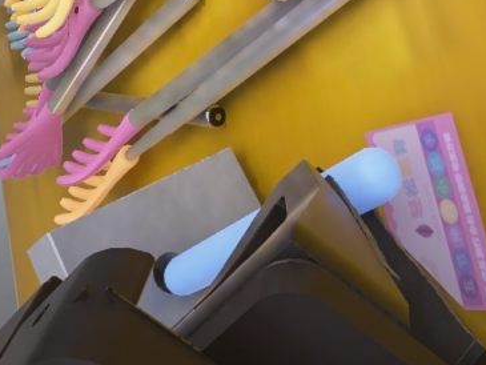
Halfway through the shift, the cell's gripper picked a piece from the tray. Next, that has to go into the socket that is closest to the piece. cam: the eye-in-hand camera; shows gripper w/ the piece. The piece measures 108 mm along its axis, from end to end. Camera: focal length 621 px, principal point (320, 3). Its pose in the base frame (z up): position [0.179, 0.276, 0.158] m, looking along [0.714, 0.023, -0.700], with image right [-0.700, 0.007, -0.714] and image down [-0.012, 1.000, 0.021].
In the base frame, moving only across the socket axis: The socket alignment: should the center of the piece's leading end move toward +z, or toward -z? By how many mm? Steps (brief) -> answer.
Move toward the bottom of the picture ≈ -2.6 mm, along [-0.53, 0.84, -0.15]
Move further from the camera ≈ -0.4 mm, along [0.08, -0.12, -0.99]
z: -2.6 × -0.15 + -0.4 × -0.99 = 0.8 mm
So: +z, 0.8 mm
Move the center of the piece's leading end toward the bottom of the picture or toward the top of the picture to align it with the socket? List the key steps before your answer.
Leading end at (179, 277), socket at (171, 272)
Gap along the axis ≈ 2.5 mm
Pushed straight in, it lands at (175, 279)
Its miss has a component of 7.9 px toward the bottom of the picture
Scale that way ≈ 3.05 px/mm
Offset = 7.9 / 3.05 = 2.6 mm
So: Up
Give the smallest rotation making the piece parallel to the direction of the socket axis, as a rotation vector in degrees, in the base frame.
[0, -1, 1]
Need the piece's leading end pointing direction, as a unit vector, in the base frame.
[0.86, 0.52, -0.01]
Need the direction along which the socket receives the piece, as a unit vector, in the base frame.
[0.85, 0.53, 0.00]
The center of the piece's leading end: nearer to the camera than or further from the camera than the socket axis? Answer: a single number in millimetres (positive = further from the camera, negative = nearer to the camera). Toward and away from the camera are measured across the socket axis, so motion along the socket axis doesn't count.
0.4
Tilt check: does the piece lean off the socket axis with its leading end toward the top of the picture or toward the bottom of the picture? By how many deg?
Up, 1°
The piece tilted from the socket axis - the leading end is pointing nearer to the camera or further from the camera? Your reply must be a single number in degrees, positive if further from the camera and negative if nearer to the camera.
1
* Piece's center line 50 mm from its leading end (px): (256, 236)
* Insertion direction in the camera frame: [-0.59, 0.52, 0.62]
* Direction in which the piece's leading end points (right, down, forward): [-0.59, 0.51, 0.63]
